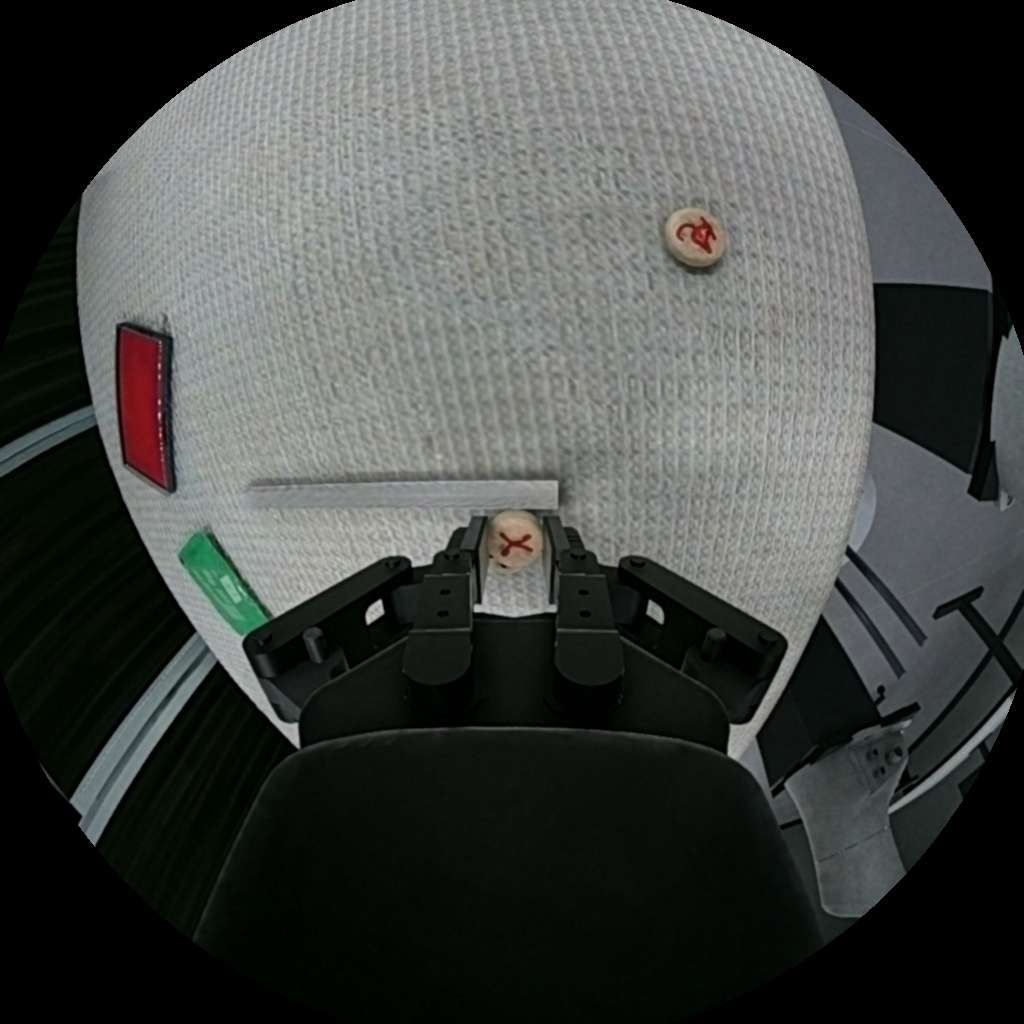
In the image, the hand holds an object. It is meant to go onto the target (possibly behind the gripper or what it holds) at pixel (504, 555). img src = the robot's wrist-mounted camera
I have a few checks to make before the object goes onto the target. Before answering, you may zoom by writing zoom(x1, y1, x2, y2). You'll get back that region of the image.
zoom(410, 410, 600, 600)
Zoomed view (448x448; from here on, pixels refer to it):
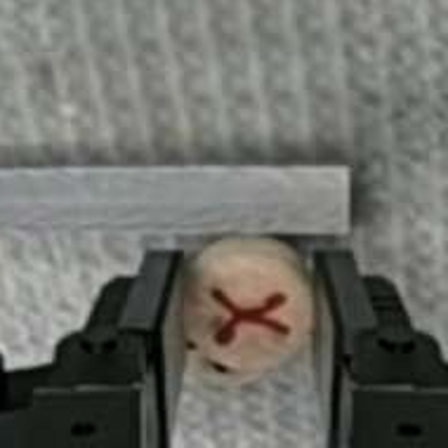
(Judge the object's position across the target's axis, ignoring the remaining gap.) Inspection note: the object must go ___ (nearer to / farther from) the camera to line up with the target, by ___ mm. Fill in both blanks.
Farther from, 16.8 mm
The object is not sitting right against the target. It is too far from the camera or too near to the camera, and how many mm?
Too near to the camera, by 16.8 mm.
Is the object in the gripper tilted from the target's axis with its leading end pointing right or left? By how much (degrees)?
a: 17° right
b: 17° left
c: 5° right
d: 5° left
d
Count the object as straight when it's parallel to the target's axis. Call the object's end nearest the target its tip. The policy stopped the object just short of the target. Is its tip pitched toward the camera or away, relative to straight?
Its tip is pitched away from the camera.
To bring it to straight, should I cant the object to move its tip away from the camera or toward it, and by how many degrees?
Tip toward the camera, 6°
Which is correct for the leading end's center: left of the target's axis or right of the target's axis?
right
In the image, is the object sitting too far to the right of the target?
Yes
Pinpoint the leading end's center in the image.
(249, 288)
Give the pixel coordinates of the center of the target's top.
(222, 342)
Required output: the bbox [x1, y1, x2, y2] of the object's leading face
[186, 230, 311, 343]
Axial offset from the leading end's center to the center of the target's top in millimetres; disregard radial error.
4.7 mm
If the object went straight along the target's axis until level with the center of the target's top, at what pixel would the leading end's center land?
(251, 276)
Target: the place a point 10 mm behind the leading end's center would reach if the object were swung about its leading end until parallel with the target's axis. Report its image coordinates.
(242, 317)
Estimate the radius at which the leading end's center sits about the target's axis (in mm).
17.0
